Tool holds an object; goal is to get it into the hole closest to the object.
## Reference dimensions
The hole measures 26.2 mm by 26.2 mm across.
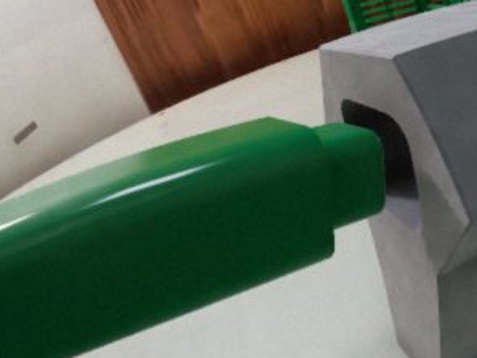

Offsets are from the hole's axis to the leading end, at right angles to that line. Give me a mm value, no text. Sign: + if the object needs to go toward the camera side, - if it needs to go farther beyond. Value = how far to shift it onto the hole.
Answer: -5.9
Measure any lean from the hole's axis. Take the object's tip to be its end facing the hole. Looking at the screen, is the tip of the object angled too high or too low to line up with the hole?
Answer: Too low
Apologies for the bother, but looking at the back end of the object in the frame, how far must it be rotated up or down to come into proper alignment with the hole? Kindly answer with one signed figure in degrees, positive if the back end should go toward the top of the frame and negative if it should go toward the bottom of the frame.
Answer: -7°
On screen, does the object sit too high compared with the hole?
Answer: Yes
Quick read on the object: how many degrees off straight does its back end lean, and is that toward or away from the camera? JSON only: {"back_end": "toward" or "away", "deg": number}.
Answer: {"back_end": "toward", "deg": 14}
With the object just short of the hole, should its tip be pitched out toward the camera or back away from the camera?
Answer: Out toward the camera
